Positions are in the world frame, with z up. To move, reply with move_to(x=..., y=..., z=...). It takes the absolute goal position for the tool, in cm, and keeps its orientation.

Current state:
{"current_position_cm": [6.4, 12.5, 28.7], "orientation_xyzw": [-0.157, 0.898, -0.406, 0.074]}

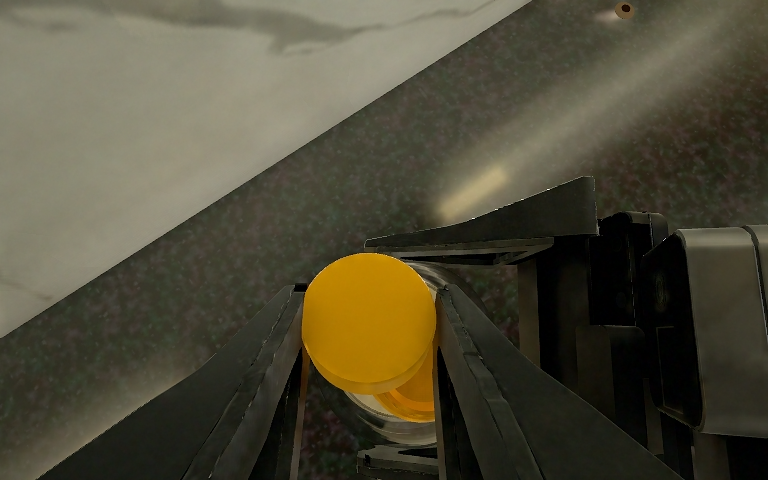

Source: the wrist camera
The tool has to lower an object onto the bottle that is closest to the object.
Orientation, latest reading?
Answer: [-0.157, 0.898, -0.406, 0.074]
